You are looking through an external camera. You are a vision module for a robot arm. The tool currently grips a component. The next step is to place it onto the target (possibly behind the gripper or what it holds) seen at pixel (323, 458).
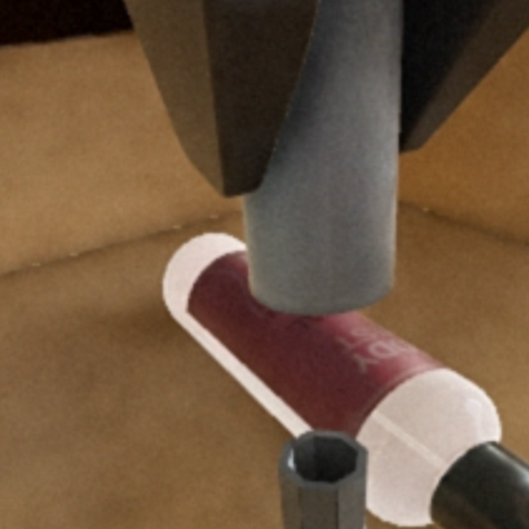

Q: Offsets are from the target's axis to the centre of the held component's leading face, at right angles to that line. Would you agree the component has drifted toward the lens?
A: No
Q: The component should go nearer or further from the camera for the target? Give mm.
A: Nearer, 3.3 mm.
